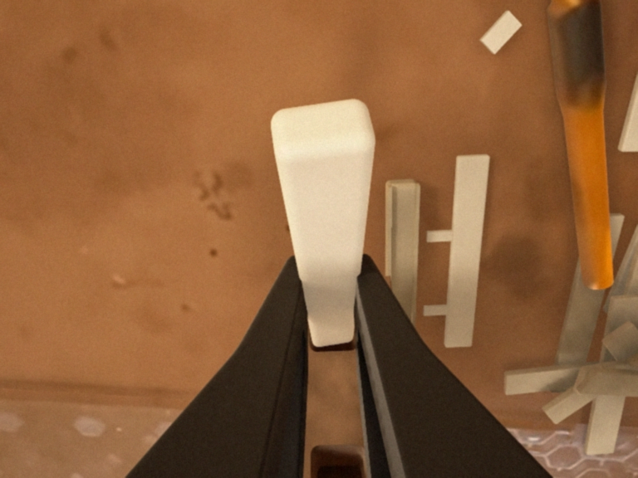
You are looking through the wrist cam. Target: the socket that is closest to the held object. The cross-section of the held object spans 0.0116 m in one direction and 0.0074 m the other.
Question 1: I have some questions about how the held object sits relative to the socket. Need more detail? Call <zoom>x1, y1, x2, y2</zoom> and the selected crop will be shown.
<zoom>270, 230, 440, 400</zoom>
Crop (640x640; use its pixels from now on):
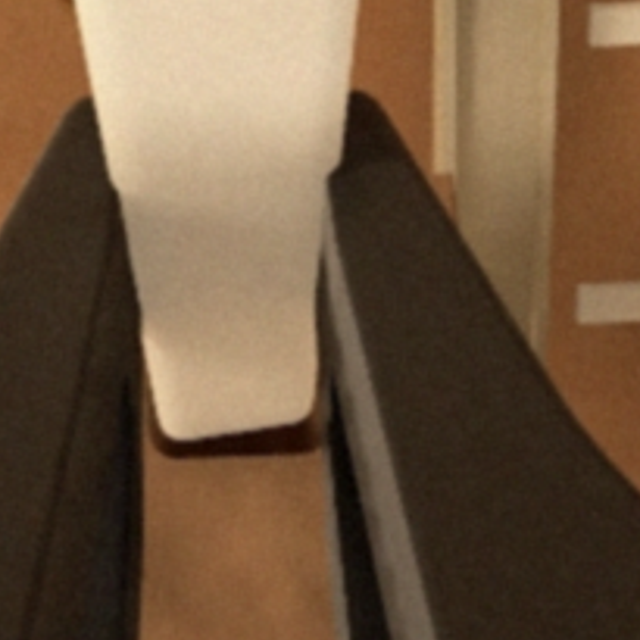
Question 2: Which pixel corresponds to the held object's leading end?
(232, 388)
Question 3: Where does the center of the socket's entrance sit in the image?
(237, 396)
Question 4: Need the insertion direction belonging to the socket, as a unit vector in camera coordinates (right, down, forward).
[0.05, 0.55, 0.84]
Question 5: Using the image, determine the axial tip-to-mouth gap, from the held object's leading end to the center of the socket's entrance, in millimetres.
0.8 mm
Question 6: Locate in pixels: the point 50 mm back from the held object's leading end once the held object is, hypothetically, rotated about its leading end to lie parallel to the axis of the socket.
(209, 21)
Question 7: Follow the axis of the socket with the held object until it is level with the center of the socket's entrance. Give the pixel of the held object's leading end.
(232, 392)
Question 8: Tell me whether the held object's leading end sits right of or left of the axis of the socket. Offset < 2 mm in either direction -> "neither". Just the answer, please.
neither
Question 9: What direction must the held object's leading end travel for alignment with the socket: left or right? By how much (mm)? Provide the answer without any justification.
Right, 0.4 mm
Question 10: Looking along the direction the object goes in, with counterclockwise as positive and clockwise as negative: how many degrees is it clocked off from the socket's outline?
7.2°
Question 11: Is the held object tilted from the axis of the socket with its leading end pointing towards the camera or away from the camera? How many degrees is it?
Away, 7.6°
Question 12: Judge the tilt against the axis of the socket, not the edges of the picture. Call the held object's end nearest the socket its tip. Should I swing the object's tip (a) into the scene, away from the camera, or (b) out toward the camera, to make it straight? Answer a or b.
b
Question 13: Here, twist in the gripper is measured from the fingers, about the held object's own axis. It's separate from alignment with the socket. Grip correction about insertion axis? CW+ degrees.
+7.7°
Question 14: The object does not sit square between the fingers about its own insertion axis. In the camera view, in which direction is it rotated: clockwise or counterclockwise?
Counterclockwise
